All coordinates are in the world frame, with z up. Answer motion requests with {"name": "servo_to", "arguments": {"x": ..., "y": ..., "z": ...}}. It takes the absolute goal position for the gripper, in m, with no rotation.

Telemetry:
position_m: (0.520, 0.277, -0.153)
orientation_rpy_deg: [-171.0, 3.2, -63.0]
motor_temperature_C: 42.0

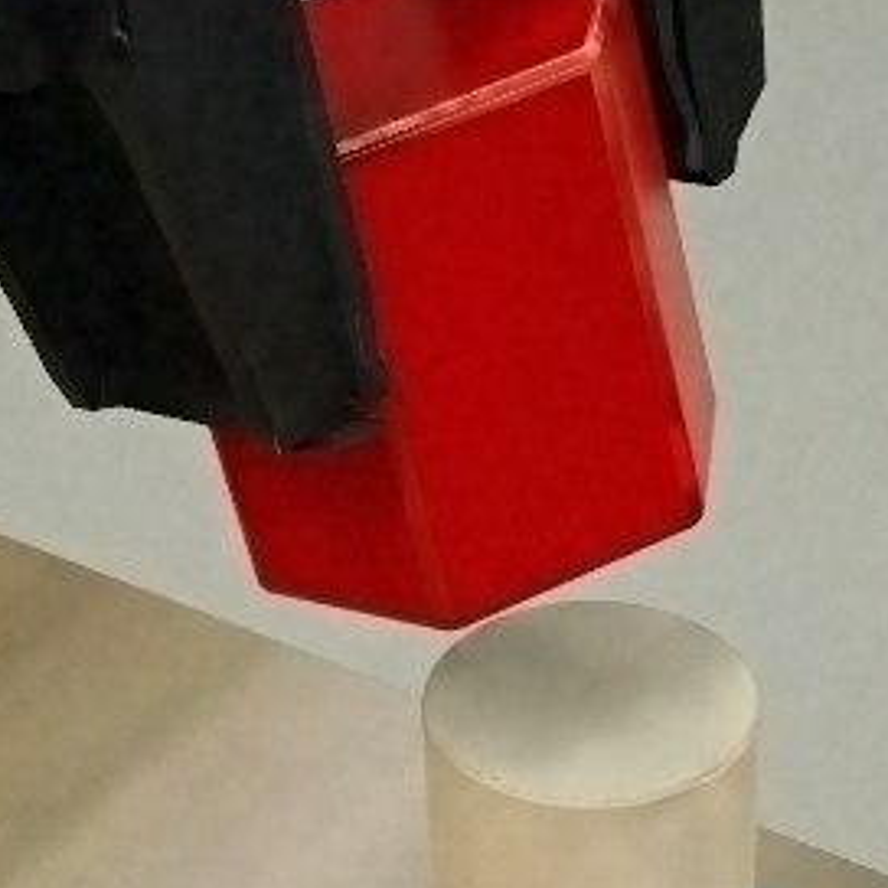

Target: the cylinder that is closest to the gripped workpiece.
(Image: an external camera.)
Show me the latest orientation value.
[-171.0, 3.2, -63.0]

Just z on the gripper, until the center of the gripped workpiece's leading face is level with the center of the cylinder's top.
{"name": "servo_to", "arguments": {"x": 0.520, "y": 0.277, "z": -0.169}}

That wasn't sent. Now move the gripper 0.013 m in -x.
{"name": "servo_to", "arguments": {"x": 0.507, "y": 0.277, "z": -0.153}}
